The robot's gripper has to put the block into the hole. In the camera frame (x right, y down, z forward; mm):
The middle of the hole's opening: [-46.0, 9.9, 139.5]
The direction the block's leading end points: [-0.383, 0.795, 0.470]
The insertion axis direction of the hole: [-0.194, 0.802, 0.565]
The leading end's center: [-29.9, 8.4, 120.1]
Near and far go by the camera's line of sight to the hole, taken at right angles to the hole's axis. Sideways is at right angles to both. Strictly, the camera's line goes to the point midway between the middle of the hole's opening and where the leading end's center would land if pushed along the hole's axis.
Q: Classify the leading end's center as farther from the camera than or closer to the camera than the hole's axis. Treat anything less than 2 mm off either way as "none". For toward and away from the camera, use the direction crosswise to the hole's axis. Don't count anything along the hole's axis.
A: closer
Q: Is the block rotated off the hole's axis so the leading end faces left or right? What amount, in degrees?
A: left, 12°
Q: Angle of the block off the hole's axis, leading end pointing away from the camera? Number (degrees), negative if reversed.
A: -2
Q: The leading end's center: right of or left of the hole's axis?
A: right
